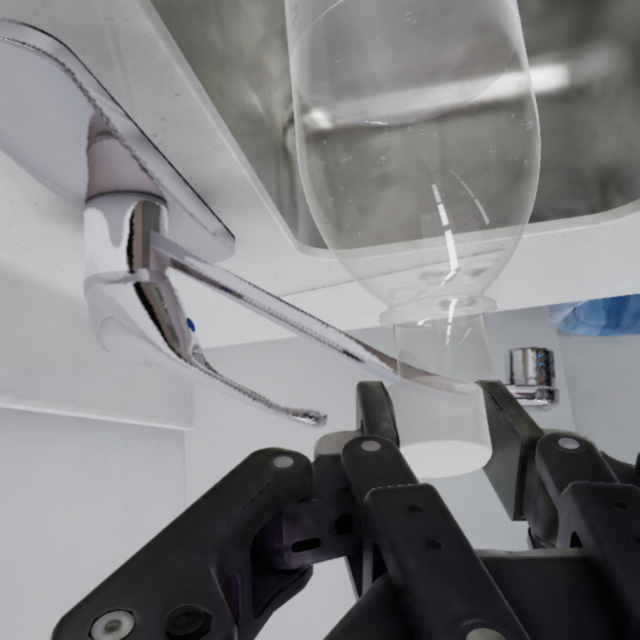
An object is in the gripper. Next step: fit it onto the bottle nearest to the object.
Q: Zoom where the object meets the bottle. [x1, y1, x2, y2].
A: [280, 240, 540, 500]
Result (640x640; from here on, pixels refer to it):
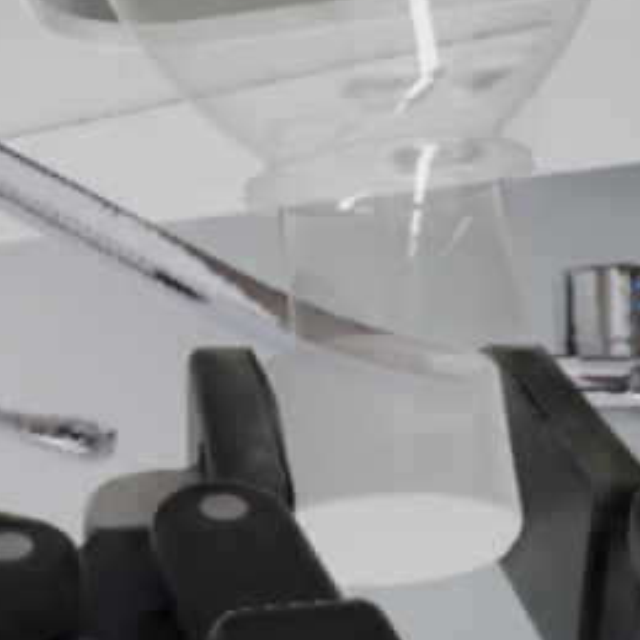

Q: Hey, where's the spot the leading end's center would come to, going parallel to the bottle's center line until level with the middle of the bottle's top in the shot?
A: [341, 197]

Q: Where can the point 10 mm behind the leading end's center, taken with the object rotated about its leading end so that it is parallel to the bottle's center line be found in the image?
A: [378, 482]

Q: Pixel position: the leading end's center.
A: [366, 392]

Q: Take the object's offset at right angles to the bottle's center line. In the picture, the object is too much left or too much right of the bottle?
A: Too much left

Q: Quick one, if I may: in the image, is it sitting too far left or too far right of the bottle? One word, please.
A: left

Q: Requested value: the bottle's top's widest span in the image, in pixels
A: 294

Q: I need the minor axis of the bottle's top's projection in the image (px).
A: 64

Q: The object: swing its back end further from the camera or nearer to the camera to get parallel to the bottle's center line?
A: further

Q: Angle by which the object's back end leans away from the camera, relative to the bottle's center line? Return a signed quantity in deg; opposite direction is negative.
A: -18

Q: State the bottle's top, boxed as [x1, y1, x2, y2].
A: [244, 151, 536, 225]

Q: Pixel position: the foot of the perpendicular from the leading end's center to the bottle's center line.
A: [414, 387]

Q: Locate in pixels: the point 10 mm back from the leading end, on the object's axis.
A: [375, 476]

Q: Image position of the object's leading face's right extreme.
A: [501, 379]

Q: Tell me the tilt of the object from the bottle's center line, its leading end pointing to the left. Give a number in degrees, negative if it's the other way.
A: -1

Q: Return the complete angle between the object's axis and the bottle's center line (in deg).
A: 18
